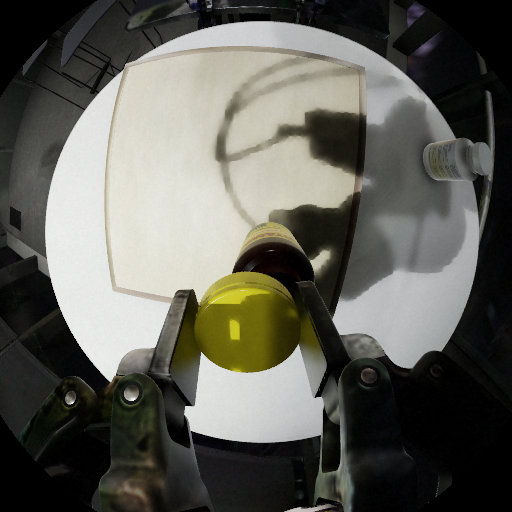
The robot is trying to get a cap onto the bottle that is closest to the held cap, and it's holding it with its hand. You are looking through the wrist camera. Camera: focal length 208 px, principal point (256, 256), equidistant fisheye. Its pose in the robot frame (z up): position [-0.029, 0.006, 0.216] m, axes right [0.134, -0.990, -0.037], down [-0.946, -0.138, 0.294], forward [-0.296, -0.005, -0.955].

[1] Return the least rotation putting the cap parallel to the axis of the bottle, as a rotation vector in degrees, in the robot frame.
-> [-5, -2, 0]
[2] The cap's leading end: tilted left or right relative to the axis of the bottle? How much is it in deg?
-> 5 degrees left
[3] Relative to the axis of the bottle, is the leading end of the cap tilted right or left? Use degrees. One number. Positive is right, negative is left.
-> -5
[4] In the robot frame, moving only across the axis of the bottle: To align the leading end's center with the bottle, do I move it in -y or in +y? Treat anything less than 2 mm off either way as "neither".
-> -y
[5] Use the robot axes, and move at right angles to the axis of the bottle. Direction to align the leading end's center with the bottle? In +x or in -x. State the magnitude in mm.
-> 1.9 mm -x
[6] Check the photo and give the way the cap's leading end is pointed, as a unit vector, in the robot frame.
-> [-0.03, 0.09, -1.00]
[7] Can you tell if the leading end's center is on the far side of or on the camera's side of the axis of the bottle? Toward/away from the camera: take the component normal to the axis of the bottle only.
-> camera's side
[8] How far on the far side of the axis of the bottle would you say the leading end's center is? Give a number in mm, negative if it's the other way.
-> -3.6
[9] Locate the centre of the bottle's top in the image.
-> (274, 301)
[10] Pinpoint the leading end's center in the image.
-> (247, 316)
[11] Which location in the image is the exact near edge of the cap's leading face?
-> (246, 271)
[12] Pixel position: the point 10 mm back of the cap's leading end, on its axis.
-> (247, 330)
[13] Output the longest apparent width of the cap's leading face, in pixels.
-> 96
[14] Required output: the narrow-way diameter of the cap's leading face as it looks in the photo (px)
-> 80
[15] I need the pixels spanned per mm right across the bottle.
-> 2.0
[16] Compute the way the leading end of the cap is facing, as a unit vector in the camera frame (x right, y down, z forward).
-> [-0.06, -0.27, 0.96]
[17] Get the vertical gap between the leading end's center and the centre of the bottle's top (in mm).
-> 19.5
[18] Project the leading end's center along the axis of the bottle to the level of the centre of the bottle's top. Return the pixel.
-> (250, 294)
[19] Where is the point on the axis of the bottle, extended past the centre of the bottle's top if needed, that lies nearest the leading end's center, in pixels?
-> (276, 323)
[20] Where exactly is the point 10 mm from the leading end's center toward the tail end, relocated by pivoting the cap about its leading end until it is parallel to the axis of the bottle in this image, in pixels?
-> (245, 331)
